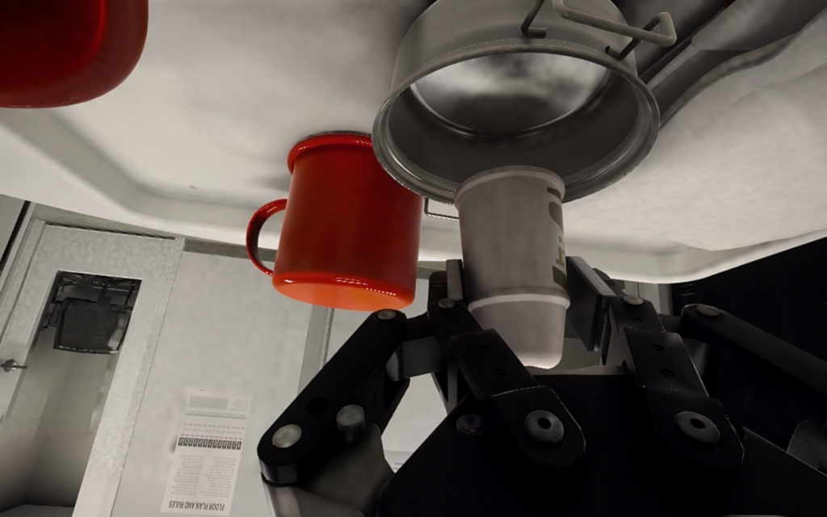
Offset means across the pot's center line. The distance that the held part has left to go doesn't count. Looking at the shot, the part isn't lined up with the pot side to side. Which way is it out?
Right
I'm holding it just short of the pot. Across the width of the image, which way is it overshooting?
To the right.
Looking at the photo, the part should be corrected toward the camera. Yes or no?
Yes
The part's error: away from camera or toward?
Away from the camera.
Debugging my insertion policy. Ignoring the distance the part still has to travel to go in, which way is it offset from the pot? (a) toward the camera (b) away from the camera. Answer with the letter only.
b
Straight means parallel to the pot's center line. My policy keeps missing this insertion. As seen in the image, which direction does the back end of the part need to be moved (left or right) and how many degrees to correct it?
Left, 5.1 degrees
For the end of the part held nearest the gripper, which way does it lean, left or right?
right
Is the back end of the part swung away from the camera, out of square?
No
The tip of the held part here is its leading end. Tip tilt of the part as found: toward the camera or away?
As found, the tip is tilted 1.9° away from the camera.
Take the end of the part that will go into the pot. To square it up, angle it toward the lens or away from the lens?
Toward the lens
